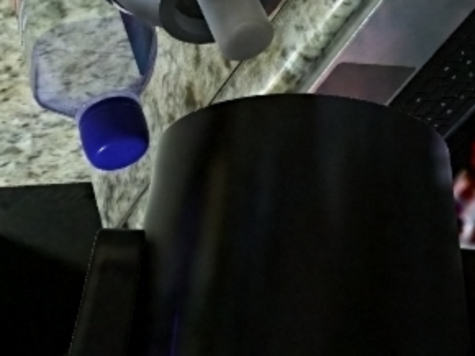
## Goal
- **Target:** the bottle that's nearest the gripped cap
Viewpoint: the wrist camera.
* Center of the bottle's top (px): (249, 44)
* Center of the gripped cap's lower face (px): (303, 162)
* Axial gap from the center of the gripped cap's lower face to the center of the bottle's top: 28.3 mm
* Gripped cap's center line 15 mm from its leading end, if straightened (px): (340, 240)
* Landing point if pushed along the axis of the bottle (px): (247, 44)
